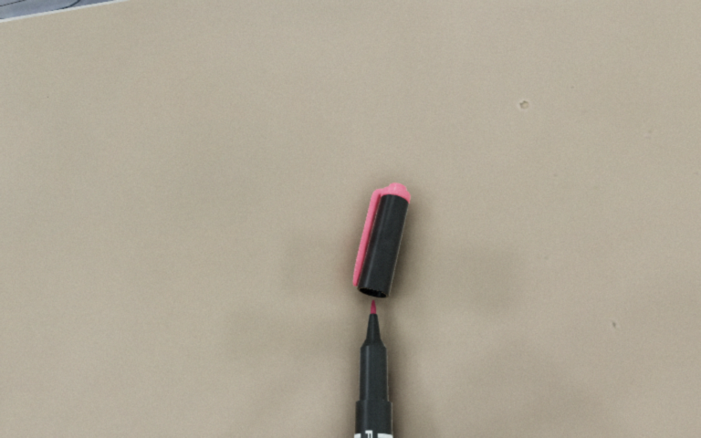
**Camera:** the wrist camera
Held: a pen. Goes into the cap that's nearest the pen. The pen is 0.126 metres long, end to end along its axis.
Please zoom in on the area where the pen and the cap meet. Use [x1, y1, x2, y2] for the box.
[300, 270, 410, 380]
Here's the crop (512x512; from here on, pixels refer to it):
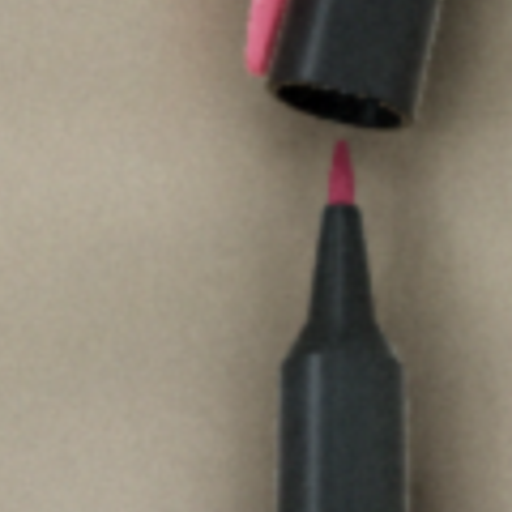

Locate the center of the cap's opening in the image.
[339, 107]

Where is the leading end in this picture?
[341, 139]

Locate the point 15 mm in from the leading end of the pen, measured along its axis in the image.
[341, 357]

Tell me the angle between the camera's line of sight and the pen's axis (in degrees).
69

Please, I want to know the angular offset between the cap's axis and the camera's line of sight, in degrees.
77

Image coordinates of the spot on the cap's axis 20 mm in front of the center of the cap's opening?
[269, 402]

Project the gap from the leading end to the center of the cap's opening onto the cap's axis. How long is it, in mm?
1.7 mm

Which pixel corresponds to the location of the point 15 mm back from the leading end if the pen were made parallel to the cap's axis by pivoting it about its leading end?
[290, 357]

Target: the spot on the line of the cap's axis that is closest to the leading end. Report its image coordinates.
[333, 130]

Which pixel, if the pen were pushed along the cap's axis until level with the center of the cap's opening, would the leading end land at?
[347, 116]

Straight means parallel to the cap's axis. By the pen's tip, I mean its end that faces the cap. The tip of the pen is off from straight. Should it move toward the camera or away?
toward

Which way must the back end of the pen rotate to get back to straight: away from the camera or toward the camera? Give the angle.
Away from the camera, 10°

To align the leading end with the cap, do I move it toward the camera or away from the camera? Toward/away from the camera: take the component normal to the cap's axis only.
toward

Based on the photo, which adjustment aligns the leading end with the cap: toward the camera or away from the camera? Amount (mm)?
2.0 mm toward

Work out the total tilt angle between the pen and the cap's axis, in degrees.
16

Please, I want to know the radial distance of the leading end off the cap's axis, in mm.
2.1
